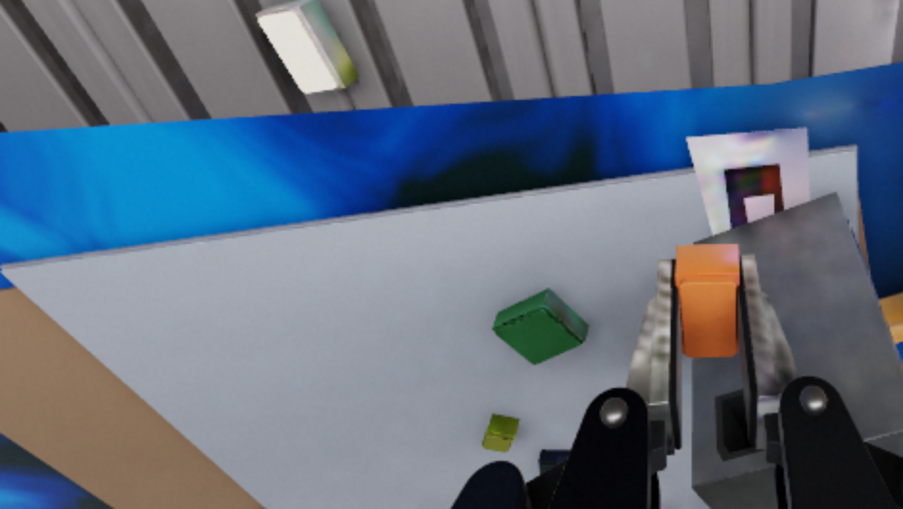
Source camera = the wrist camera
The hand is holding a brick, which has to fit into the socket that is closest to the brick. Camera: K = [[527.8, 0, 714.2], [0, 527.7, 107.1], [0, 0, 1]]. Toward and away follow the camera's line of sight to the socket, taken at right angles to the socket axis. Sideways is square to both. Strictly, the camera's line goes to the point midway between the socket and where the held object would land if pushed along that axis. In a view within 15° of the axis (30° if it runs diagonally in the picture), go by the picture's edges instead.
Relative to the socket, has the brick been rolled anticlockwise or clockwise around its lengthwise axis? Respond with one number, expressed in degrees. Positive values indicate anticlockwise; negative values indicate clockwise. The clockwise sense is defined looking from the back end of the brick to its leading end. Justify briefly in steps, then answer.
Across its leading end, its midline runs from (681, 341) to (738, 340)
Matched to the socket, that would run from (681, 342) to (738, 339)
So it's rolled about 1° clockwise
Answer: -1
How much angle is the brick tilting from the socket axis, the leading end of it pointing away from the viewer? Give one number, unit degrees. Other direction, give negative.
+14
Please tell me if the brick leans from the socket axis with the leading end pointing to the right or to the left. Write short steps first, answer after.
Leading end at (710, 341)
30 mm back along its center line: (707, 266)
If it were straight, that would be at (661, 271)
The difference has a component of 39.3 px to the right
At about 4.09 px/mm, that's 39.3 / 4.09 = 9.6 mm
Its back end leans asin(9.6 / 30) = 19° that way, so its leading end points to the left
Answer: Left
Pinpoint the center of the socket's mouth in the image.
(753, 417)
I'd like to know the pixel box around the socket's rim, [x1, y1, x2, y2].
[721, 382, 789, 454]
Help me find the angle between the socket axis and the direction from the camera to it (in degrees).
35°
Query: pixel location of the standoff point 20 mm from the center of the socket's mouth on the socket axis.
(728, 381)
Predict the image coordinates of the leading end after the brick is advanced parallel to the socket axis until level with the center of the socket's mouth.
(759, 411)
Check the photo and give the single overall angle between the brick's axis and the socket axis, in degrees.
23°
